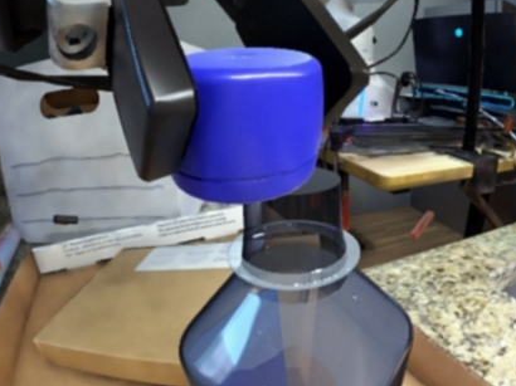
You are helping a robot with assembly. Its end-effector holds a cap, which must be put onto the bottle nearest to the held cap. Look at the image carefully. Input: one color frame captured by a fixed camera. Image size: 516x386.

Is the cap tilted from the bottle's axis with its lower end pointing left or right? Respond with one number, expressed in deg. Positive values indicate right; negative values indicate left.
-1
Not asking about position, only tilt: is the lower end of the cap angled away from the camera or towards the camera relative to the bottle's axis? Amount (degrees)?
away, 12°
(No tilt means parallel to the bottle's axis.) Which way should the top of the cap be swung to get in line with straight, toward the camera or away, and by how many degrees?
Away from the camera, 12°
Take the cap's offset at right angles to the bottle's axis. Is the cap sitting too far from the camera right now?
No
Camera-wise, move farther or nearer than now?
Farther
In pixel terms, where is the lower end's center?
[243, 165]
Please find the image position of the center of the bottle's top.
[291, 177]
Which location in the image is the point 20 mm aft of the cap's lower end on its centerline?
[240, 66]
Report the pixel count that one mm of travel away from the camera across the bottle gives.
1.3
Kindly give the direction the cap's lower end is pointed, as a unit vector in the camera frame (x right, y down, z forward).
[-0.09, 0.83, 0.55]
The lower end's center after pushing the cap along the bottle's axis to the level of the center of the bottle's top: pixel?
[244, 191]
